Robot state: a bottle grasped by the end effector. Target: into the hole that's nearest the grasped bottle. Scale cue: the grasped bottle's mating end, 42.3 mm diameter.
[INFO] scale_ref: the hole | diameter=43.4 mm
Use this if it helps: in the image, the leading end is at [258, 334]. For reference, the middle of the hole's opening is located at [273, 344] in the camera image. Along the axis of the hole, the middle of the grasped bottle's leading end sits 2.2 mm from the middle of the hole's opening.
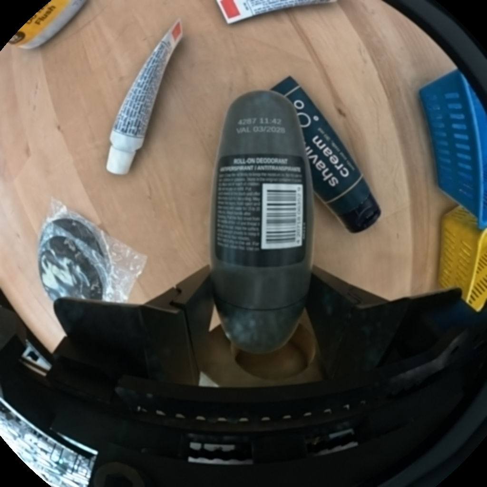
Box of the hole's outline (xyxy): [231, 315, 315, 379]
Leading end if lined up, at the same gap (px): [273, 341]
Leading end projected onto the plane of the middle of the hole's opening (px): [258, 336]
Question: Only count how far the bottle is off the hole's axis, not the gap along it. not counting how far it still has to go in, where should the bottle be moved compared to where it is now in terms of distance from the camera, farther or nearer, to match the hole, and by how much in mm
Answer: nearer, 4.5 mm
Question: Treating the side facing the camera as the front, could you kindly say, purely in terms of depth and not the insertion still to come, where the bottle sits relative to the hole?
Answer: Behind it
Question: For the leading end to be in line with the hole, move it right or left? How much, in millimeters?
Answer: 8.0 mm right
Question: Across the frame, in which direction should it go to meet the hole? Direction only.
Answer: right
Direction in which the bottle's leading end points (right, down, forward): [0.01, 0.96, 0.28]
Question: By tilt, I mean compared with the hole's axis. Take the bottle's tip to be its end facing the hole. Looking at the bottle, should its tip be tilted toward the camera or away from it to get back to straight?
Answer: away
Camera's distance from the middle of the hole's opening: 11.3 cm
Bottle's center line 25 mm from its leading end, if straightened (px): [260, 297]
